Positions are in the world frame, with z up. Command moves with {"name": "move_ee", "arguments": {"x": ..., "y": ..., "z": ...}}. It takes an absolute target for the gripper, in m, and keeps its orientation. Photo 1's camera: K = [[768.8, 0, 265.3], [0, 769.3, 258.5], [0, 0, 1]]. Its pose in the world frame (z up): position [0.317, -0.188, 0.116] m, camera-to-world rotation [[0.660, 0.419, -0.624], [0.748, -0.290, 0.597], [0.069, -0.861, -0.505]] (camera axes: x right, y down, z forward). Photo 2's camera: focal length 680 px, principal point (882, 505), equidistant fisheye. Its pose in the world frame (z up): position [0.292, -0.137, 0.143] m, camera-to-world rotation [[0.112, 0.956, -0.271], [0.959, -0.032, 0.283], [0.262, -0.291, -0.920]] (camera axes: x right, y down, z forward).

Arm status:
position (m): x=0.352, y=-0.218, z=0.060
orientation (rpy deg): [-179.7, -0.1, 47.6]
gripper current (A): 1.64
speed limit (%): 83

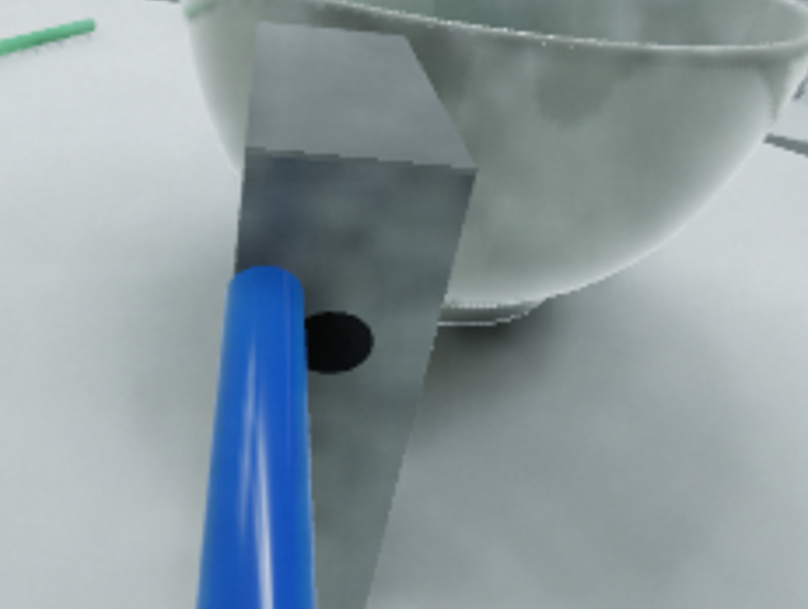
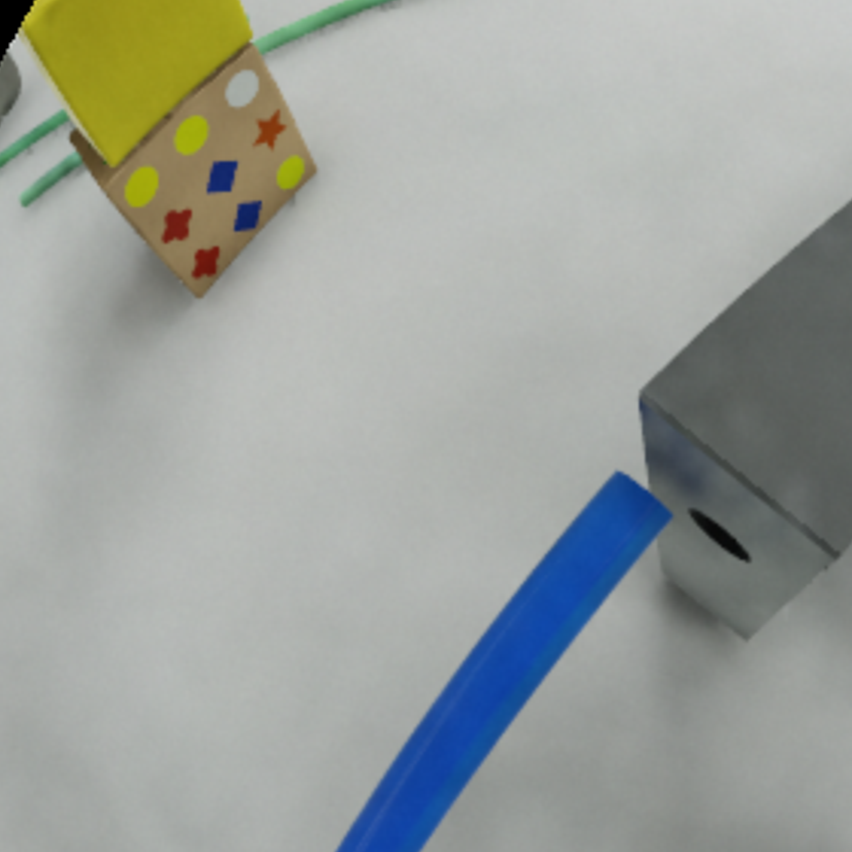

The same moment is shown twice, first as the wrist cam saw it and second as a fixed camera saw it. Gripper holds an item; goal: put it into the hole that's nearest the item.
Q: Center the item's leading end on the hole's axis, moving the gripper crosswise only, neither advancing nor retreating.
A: {"name": "move_ee", "arguments": {"x": 0.357, "y": -0.212, "z": 0.052}}
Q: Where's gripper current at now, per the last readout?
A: 1.64 A
